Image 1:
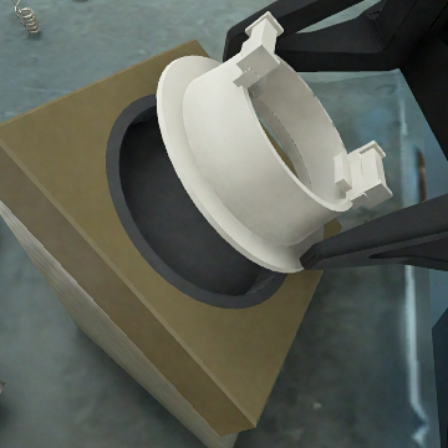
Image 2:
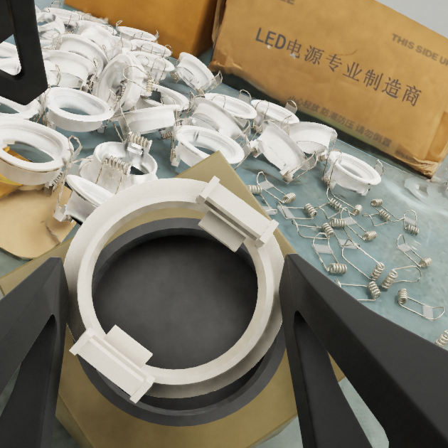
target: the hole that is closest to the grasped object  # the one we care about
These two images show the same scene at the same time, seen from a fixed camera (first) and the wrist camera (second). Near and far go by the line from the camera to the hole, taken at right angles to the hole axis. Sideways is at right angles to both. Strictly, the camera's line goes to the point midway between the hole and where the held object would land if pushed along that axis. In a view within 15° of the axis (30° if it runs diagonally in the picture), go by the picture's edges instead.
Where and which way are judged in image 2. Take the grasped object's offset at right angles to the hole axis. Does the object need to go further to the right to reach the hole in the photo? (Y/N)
Y

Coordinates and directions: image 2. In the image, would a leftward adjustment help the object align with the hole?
No

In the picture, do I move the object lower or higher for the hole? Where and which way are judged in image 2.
Move it lower in the picture.

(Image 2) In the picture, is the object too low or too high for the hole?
It's too high in the picture.

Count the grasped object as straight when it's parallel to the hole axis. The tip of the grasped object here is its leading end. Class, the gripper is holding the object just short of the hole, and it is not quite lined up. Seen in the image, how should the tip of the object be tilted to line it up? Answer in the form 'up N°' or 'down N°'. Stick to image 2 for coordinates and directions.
down 7°

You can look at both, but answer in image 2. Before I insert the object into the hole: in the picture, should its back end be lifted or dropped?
Lifted

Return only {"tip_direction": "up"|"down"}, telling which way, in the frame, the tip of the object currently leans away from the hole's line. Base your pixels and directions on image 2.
{"tip_direction": "up"}
